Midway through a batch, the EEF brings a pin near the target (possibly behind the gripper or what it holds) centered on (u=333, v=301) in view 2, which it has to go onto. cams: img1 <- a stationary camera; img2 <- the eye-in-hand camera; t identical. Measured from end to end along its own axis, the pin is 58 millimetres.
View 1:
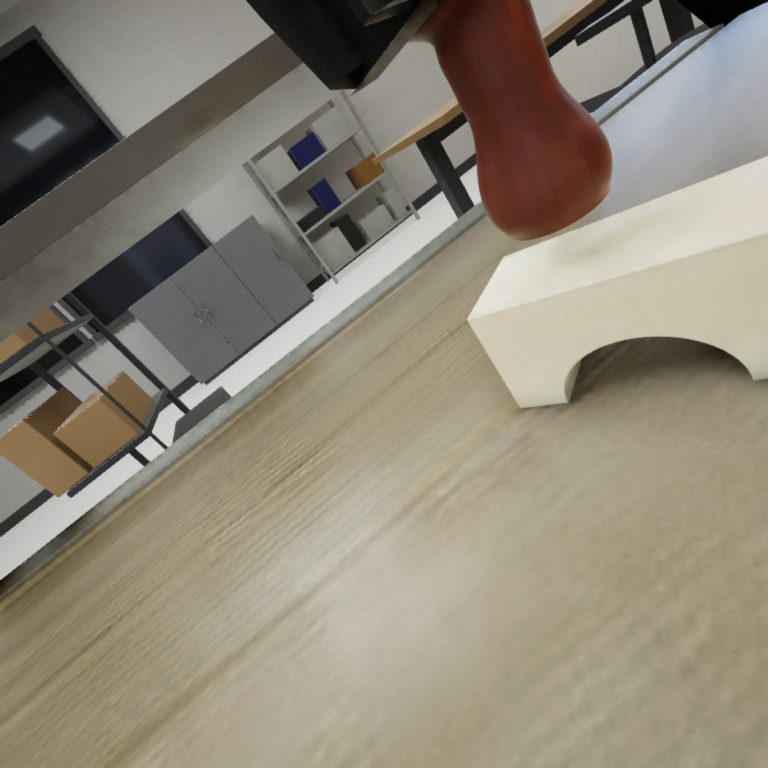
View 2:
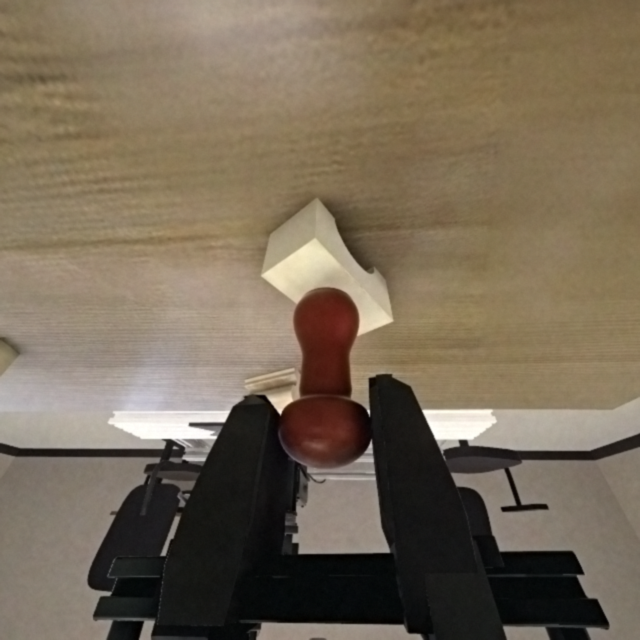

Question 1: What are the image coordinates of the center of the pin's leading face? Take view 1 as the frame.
(556, 211)
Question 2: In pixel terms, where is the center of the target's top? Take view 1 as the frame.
(611, 242)
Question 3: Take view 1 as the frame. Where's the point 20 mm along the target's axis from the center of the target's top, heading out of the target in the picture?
(574, 151)
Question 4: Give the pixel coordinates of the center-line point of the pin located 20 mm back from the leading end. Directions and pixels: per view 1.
(518, 120)
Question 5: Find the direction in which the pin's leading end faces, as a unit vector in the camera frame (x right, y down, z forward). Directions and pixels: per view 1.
[0.54, 0.71, 0.45]
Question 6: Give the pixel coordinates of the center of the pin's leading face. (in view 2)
(326, 304)
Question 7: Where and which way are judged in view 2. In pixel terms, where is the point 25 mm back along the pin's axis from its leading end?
(325, 360)
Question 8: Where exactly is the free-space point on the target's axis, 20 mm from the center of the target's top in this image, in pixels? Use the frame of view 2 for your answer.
(333, 337)
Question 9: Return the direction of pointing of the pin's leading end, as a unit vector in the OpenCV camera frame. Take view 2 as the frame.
[0.02, -0.82, 0.58]
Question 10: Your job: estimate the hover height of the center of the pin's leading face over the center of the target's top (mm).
10
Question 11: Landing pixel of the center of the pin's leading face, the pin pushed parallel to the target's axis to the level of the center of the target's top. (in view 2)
(326, 287)
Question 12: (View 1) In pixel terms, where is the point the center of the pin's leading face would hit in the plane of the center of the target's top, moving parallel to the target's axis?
(574, 249)
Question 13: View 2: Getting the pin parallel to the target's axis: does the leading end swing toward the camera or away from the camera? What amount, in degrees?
3.3 degrees away
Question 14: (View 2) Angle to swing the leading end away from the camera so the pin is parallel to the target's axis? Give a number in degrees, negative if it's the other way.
+3.3
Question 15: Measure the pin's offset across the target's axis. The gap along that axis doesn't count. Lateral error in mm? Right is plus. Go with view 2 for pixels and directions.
-3 mm
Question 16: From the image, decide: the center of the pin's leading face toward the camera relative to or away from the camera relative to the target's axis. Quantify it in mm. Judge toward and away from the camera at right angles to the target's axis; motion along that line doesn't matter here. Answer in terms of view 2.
8 mm toward
